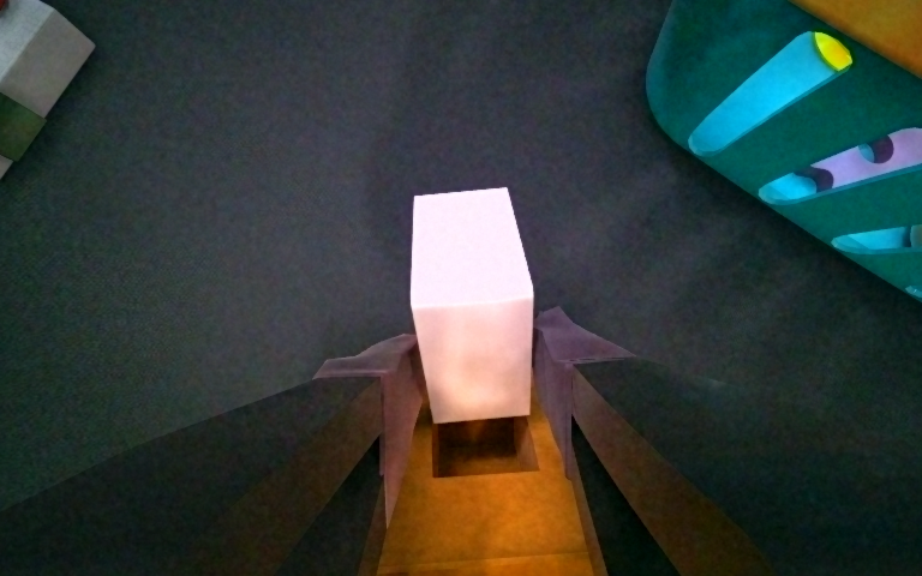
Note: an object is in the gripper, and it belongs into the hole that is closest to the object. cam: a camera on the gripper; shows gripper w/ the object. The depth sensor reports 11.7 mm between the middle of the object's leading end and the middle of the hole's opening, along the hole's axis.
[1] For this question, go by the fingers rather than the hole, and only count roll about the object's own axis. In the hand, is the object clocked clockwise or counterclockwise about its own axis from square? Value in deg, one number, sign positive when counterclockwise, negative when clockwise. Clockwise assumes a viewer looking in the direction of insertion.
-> +4
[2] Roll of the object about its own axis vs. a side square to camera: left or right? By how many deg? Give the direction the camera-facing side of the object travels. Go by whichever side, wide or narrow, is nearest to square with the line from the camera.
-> 1° right
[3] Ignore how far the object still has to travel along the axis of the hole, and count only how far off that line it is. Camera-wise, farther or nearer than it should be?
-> Farther
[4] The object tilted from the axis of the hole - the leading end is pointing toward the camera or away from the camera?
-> away
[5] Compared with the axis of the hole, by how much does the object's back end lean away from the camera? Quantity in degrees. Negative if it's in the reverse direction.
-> -21
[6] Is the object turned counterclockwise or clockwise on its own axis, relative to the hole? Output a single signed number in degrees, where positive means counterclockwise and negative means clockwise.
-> -1
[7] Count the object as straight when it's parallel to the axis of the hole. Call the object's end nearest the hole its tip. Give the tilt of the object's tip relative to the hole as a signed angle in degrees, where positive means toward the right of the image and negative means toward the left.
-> +2°
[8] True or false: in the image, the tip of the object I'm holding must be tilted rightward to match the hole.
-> False
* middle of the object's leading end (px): [475, 358]
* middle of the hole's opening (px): [479, 419]
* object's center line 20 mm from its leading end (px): [470, 299]
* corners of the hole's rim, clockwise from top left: [432, 381], [514, 376], [541, 470], [430, 478]
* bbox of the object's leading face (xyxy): [432, 304, 530, 427]
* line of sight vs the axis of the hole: 55°
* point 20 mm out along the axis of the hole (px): [476, 344]
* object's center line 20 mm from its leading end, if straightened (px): [472, 283]
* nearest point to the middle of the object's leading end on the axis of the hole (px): [477, 376]
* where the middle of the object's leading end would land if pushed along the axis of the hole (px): [477, 399]
